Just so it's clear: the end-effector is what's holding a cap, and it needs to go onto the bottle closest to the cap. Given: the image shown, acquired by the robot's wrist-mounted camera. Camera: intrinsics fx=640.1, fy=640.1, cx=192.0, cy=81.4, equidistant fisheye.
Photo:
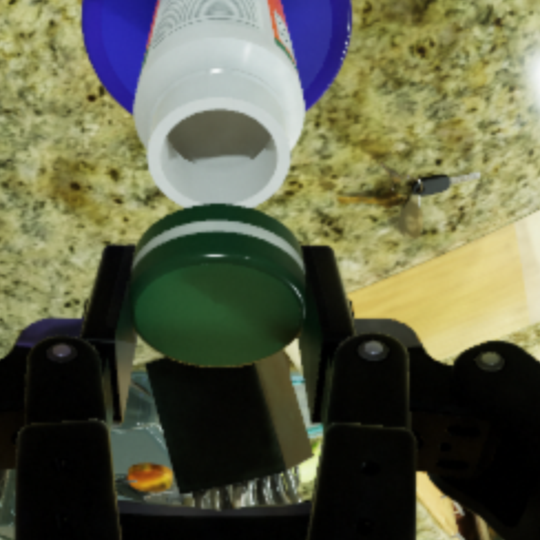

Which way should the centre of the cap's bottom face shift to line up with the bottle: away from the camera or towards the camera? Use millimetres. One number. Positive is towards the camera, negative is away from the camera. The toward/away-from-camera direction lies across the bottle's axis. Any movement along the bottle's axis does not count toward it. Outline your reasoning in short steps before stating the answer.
Leading end at [218, 267], bottle at [218, 159]
Gap along the axis ≈ 34.6 mm
Pushed straight on, it lands at [219, 175]
Its miss has a component of 15.9 px away from the camera
Scale that way ≈ 3.05 px/mm
Offset = 15.9 / 3.05 = 5.2 mm
=> 5.2

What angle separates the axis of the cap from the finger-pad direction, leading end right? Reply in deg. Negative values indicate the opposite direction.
0

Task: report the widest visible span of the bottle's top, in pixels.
144 px

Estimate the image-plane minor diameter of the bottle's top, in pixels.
116 px

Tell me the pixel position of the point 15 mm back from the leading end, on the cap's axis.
[217, 319]

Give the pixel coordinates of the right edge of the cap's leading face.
[303, 267]

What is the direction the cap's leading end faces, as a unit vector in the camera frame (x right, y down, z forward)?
[0.05, -0.50, 0.87]

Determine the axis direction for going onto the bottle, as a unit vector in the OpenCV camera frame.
[0.04, -0.48, 0.88]
